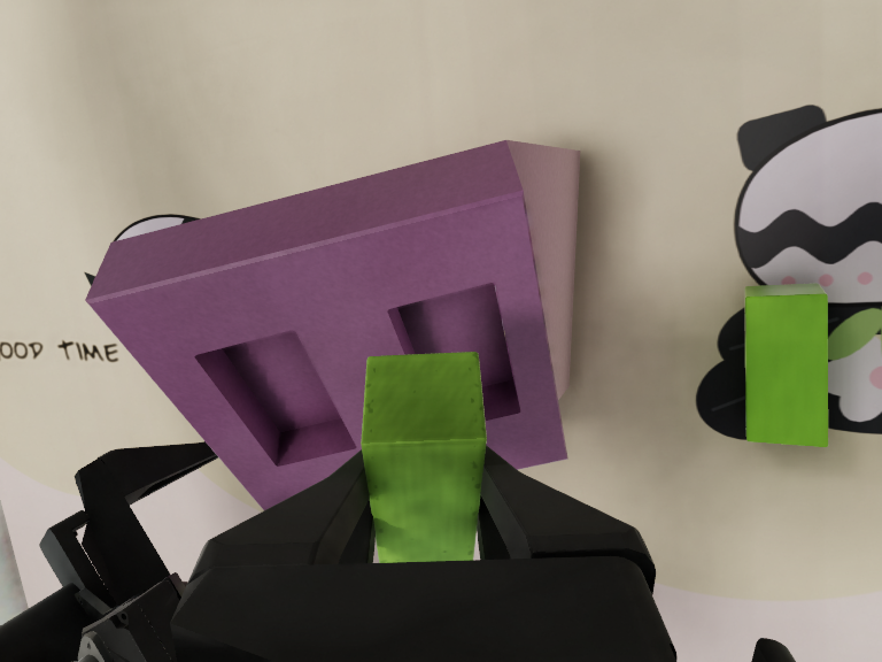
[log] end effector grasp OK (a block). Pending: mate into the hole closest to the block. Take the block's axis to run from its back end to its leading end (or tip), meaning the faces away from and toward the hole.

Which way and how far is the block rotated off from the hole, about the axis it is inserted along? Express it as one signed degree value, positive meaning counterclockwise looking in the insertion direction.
-13°
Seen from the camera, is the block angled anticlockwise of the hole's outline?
No
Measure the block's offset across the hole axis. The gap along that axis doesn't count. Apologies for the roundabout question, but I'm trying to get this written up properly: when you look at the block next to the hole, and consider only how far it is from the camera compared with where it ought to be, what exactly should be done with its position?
Move it farther from the camera
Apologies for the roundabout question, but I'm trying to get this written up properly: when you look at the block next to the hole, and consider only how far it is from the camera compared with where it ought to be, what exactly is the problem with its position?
It's too close to the camera
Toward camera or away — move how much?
16 mm away from the camera.
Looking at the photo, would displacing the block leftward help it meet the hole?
No
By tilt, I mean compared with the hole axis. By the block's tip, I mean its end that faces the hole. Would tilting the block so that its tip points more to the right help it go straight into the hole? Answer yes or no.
no
